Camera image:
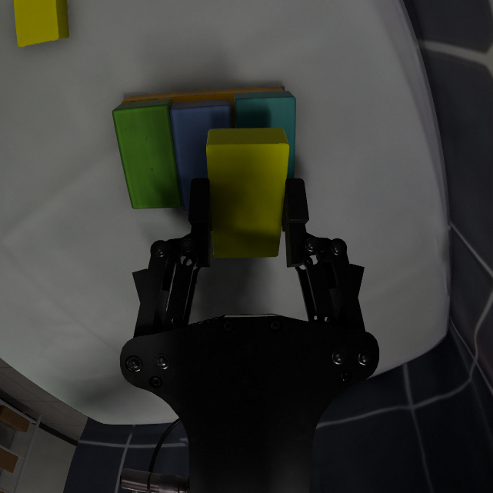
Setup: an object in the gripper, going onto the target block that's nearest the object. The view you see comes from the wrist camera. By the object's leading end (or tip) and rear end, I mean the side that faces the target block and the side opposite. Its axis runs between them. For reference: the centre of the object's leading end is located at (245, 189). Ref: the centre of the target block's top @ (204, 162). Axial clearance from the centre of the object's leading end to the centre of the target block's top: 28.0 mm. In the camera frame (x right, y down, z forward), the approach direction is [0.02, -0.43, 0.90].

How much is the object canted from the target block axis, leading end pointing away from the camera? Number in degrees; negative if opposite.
-6.3
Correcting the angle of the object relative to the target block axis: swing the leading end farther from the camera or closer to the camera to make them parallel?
farther
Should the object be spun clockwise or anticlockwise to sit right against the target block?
anticlockwise
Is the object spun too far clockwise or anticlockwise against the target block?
clockwise
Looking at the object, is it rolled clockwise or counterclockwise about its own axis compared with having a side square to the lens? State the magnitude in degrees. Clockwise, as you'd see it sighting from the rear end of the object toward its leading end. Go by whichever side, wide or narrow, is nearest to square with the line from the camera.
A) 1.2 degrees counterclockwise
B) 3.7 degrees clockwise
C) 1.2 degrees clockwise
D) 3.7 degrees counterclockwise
B
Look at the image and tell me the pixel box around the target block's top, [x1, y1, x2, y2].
[168, 104, 236, 211]
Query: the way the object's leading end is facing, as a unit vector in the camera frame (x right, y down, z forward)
[0.03, -0.53, 0.85]
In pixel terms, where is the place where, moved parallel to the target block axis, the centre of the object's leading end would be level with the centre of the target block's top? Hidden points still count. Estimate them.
(242, 163)
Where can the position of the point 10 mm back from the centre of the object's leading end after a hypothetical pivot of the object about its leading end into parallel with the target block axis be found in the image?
(247, 200)
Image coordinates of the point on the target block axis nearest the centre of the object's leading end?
(201, 188)
